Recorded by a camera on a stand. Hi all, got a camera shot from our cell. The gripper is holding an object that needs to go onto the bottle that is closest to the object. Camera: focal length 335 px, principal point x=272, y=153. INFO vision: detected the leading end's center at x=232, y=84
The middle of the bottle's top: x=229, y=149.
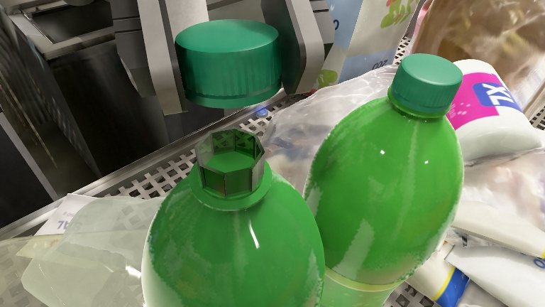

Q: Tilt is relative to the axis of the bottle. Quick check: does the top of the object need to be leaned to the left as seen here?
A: No.

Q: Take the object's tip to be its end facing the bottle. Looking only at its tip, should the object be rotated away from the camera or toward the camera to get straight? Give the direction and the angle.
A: Away from the camera, 9°

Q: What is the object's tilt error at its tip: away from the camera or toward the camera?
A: The tip is off by 9° toward the camera.

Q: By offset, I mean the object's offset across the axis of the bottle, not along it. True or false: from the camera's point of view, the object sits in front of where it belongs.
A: False

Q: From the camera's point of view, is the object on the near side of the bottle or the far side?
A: The far side.

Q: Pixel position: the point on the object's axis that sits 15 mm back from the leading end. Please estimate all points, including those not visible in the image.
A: x=227, y=36

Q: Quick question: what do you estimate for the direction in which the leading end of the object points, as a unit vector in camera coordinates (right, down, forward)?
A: [0.02, 0.80, 0.60]

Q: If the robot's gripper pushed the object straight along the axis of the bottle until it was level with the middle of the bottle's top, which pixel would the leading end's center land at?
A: x=234, y=144

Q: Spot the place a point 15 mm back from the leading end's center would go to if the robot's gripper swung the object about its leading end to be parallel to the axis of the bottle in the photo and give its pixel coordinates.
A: x=230, y=40
